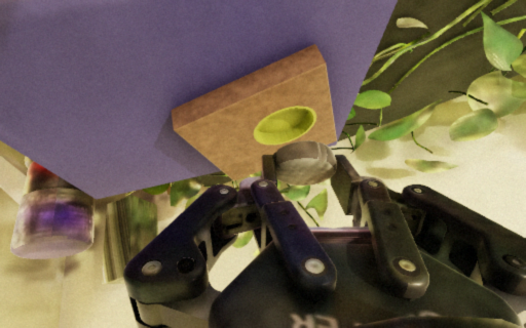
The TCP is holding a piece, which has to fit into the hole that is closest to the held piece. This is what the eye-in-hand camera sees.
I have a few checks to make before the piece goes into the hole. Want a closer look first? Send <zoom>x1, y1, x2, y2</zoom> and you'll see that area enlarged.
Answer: <zoom>210, 70, 330, 190</zoom>
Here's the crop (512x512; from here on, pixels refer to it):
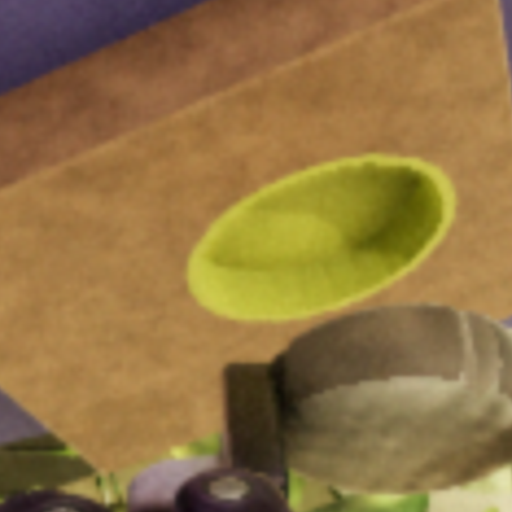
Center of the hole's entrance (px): (322, 245)
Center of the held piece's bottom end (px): (391, 361)
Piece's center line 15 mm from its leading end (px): (400, 447)
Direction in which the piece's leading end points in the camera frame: [-0.01, -0.84, 0.54]
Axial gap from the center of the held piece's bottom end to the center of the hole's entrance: 26.6 mm
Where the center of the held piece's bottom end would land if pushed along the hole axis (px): (339, 226)
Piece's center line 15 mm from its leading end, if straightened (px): (424, 447)

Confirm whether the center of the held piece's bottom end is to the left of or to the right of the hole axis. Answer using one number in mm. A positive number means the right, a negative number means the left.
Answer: 3.7

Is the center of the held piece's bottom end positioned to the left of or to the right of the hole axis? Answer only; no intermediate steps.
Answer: Right

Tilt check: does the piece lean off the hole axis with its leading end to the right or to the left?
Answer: Right

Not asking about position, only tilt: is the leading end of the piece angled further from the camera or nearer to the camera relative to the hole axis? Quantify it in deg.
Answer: Further, 8°

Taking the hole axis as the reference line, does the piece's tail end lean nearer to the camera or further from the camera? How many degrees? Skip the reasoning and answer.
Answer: Nearer, 8°

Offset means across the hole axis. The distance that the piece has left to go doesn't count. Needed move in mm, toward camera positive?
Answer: -3.2 mm

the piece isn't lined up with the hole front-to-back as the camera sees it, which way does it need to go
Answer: back, away from the camera
